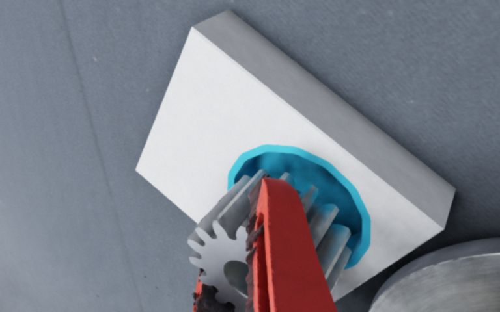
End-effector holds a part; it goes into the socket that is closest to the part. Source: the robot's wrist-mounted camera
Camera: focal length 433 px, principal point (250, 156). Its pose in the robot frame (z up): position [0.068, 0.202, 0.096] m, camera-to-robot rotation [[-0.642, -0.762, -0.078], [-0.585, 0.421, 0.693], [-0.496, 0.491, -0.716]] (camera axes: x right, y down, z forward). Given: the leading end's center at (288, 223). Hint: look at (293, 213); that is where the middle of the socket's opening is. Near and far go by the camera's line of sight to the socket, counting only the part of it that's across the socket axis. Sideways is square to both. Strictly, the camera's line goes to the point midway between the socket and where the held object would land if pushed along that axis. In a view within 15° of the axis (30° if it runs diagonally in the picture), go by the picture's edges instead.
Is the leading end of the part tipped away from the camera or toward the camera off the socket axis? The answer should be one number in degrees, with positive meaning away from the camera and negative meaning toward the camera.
-3

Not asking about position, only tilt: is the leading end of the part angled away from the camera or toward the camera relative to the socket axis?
Toward

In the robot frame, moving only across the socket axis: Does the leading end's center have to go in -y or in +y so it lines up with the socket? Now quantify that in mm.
-y, 1.6 mm

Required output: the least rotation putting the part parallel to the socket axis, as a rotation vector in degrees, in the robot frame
[3, 1, 0]

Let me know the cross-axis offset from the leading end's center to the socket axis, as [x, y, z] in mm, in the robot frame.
[1.4, -1.6, 0.0]

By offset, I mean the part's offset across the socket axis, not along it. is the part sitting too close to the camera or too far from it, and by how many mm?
too far from the camera, 1.9 mm

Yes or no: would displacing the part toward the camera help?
Yes
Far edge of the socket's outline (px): (267, 249)
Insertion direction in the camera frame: [0.50, -0.49, 0.72]
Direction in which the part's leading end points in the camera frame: [0.51, -0.53, 0.68]
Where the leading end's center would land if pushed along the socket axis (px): (292, 218)
